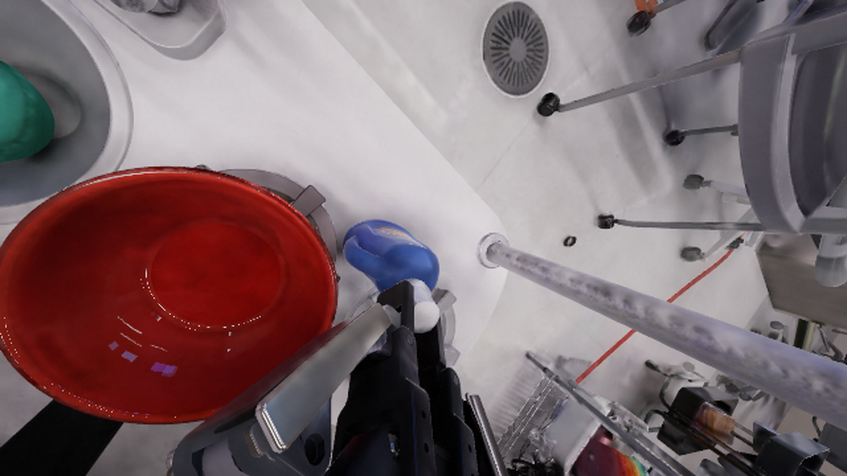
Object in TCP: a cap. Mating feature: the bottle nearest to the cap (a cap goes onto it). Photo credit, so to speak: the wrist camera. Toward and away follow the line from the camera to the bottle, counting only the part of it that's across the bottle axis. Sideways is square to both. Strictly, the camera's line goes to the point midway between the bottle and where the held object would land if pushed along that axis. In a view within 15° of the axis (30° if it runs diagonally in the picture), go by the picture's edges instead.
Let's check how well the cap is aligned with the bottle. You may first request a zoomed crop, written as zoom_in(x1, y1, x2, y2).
zoom_in(300, 240, 440, 380)
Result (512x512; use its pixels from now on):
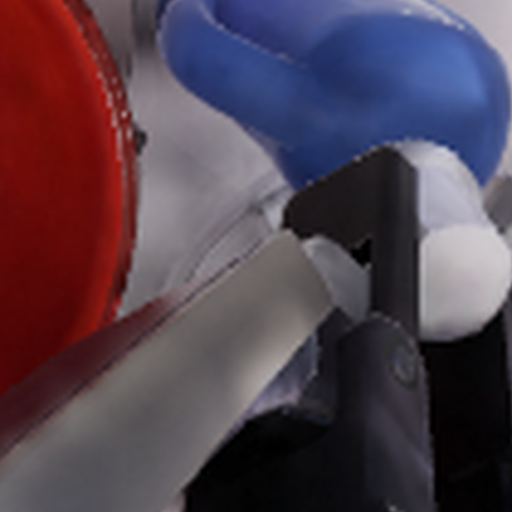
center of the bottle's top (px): (425, 150)
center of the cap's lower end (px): (401, 211)
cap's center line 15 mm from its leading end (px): (433, 255)
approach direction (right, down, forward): [-0.38, -0.22, 0.90]
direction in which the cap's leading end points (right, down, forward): [-0.38, -0.25, 0.89]
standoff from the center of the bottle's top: 14.4 mm
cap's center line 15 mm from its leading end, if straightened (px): (434, 252)
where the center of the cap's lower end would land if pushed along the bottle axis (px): (374, 178)
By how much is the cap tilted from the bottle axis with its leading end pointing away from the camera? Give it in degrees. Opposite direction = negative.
-1
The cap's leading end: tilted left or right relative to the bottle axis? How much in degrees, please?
1° right
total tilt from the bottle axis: 2°
